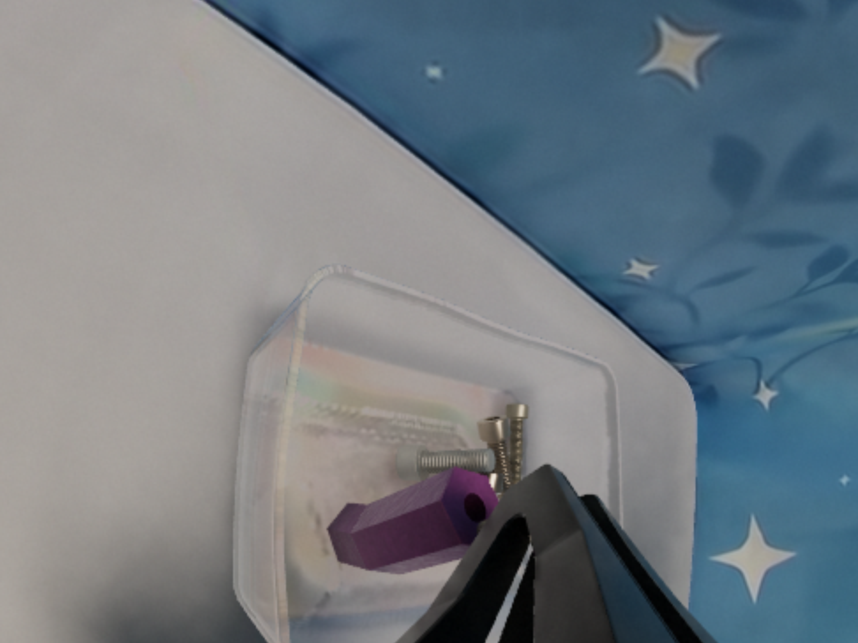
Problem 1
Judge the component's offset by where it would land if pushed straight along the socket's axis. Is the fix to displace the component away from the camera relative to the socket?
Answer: Yes
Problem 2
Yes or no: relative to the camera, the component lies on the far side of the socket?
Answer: No
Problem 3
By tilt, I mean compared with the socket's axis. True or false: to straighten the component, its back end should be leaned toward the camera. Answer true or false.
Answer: false
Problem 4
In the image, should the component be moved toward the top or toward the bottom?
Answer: Top
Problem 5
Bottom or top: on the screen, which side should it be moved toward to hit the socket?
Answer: top
